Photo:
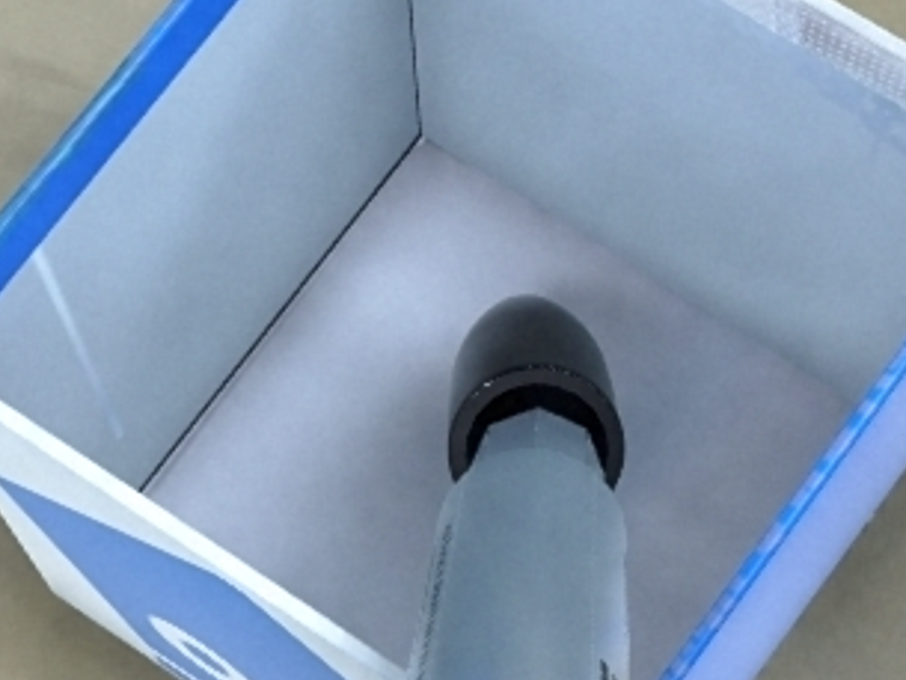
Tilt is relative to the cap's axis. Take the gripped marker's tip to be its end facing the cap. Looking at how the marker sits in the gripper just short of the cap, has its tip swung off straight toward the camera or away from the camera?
Its tip has swung 2° away from the camera.
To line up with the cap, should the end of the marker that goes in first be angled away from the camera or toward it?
toward
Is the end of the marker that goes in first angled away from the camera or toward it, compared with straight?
away
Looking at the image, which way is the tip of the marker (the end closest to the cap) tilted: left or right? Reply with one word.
right
